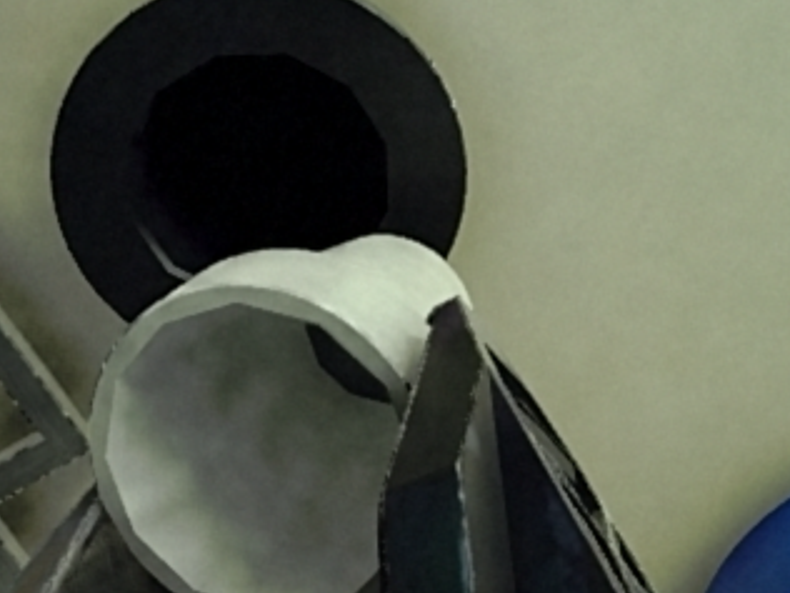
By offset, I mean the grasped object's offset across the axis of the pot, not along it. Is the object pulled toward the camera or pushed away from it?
pushed
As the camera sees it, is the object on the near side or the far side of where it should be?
the far side
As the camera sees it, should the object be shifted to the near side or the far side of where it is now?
the near side
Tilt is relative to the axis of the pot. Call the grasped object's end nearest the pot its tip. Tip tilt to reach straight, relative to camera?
6° toward the camera.
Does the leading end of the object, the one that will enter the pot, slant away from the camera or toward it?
away
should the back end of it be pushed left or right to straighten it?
right
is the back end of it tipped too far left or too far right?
left
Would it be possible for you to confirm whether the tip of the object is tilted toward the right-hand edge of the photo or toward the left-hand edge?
It is tilted toward the right-hand edge.
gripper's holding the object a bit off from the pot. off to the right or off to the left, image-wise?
to the right
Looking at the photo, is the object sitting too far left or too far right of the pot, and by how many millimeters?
Too far right, 16 mm
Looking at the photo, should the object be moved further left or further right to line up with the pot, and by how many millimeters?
Further left, 16 mm
